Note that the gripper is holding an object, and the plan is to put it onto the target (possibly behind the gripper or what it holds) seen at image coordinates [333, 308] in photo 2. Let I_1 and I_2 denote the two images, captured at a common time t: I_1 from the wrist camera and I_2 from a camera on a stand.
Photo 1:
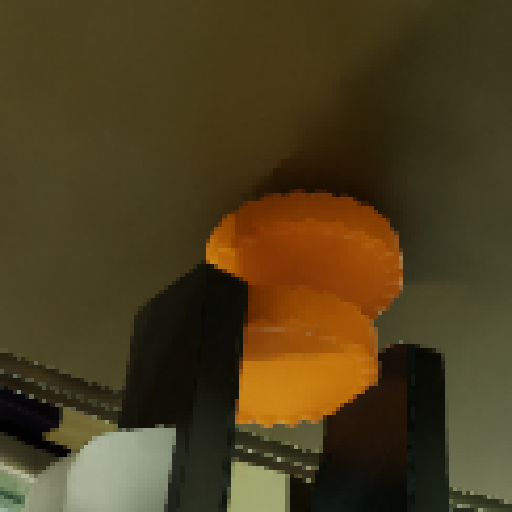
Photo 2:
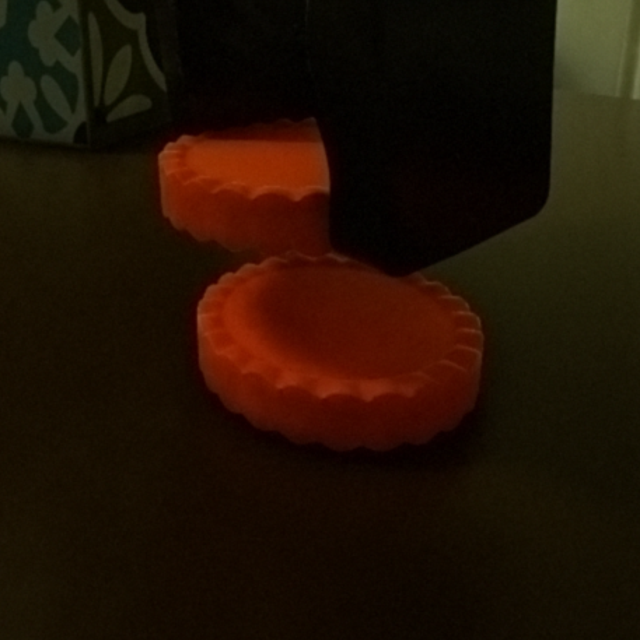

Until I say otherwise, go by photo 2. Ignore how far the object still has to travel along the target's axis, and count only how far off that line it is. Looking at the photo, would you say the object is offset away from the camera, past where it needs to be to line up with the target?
Yes
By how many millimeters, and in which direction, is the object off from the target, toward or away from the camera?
3.4 mm away from the camera
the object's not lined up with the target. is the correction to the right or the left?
to the right
